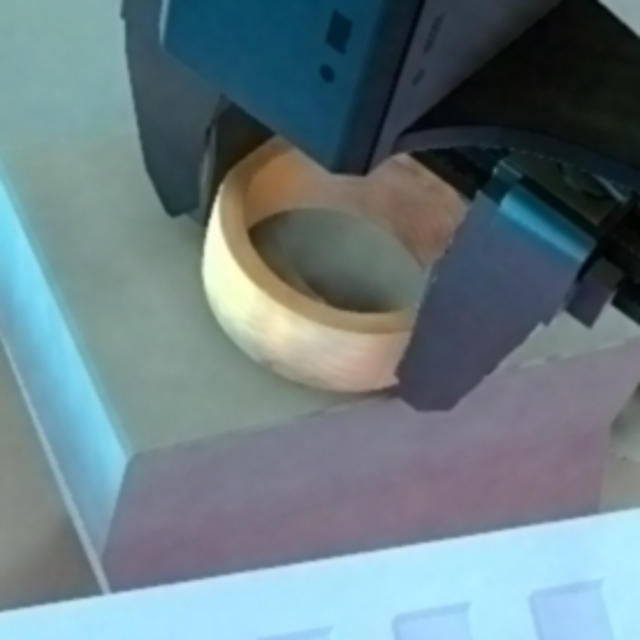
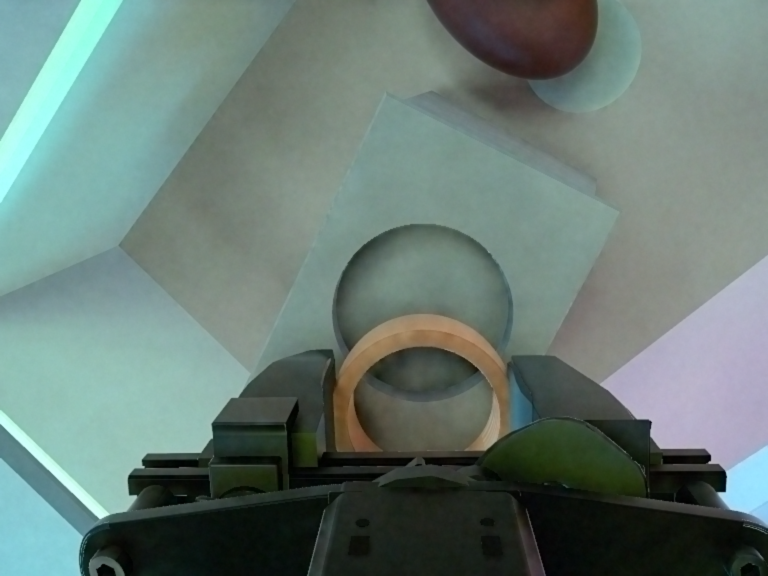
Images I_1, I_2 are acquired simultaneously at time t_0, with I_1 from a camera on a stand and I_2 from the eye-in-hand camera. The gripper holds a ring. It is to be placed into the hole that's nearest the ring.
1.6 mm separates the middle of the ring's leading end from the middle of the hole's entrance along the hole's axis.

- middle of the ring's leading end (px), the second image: x=422, y=397
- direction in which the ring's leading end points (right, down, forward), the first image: [-0.33, 0.54, 0.77]
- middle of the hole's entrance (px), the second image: x=422, y=314
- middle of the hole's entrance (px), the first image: x=398, y=237
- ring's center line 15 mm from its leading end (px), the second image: x=423, y=420
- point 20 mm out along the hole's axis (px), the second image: x=423, y=331
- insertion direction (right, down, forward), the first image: [-0.36, 0.57, 0.74]
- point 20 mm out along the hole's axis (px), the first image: x=434, y=152
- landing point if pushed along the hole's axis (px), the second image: x=422, y=395
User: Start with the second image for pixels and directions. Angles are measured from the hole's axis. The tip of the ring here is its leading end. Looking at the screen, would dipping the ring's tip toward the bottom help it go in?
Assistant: Yes
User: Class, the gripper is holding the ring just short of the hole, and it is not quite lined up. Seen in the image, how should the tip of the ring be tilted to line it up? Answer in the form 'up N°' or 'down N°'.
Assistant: down 3°
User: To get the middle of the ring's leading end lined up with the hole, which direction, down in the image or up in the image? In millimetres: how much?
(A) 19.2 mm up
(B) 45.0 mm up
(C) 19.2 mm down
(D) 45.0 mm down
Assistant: A
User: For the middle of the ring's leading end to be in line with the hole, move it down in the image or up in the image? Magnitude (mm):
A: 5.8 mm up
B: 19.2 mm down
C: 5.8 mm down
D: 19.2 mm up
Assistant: D
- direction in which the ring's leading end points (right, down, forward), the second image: [0.04, -0.19, 0.98]
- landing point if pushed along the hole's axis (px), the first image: x=328, y=293
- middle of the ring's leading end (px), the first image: x=331, y=287
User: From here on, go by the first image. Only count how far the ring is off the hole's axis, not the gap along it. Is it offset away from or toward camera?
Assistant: Toward
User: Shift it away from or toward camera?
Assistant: Away
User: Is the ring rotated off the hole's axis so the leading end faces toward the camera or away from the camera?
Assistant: away
